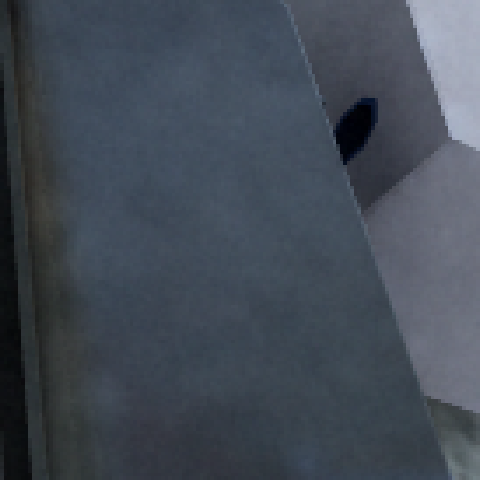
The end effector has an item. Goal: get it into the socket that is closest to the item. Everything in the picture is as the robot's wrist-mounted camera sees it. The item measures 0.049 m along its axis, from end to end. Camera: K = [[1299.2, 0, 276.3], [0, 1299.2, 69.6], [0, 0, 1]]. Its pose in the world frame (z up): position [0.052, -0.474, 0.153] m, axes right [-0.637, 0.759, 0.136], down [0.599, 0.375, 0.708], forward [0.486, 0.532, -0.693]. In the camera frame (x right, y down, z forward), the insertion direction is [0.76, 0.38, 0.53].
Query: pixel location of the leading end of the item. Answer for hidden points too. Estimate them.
x=326, y=121

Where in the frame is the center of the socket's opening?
x=352, y=132

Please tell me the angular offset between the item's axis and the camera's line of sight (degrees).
59°

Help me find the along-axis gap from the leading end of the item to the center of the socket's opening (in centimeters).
0.13 cm

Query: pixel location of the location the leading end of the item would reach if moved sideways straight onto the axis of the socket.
x=342, y=127

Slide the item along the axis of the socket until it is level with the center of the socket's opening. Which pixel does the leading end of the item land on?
x=336, y=126

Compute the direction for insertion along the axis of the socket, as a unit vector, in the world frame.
[0.00, 1.00, 0.00]

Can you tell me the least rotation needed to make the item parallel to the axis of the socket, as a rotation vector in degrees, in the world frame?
[0, 0, -7]

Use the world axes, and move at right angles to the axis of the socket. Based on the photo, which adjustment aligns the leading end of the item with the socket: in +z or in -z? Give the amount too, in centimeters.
+z, 0.20 cm

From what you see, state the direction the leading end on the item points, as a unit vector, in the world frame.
[-0.12, 0.99, 0.00]

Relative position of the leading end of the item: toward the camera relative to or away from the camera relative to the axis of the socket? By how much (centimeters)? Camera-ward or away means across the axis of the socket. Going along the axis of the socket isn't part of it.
Away, 0.26 cm

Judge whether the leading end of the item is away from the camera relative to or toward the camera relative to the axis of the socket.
Away
